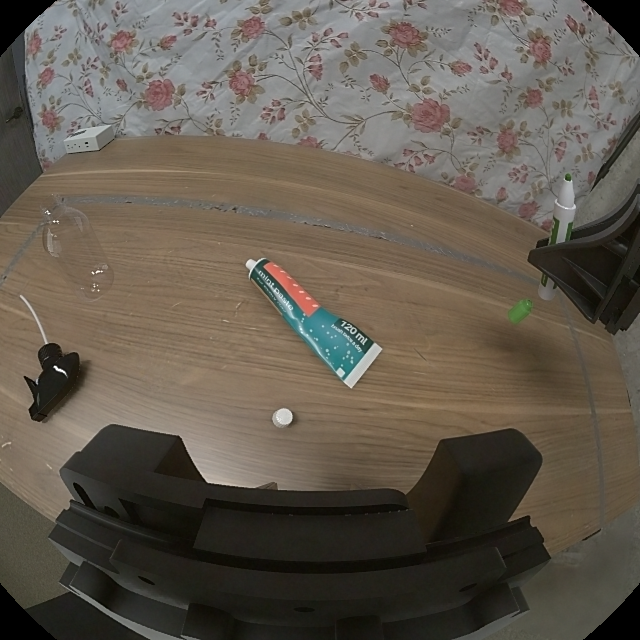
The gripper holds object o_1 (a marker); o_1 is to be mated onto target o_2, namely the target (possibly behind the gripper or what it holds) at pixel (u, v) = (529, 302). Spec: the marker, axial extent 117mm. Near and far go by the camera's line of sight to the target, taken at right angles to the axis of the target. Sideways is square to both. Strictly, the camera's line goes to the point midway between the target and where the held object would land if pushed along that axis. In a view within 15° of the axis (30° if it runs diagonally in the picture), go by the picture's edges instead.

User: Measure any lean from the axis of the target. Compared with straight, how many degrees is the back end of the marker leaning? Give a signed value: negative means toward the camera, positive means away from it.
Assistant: -19°
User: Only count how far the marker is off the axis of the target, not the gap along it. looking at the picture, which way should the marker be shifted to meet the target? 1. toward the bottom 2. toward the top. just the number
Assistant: 2
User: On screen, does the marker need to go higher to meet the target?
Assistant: Yes
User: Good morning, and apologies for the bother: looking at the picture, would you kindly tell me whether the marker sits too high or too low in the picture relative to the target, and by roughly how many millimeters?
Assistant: Too low, by 4 mm
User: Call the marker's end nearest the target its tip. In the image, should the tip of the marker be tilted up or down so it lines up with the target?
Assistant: up
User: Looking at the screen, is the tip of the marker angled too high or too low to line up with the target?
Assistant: Too low
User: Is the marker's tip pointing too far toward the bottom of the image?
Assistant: Yes
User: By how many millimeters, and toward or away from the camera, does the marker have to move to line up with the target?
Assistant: 4 mm away from the camera.
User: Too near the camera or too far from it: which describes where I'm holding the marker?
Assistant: Too near the camera.
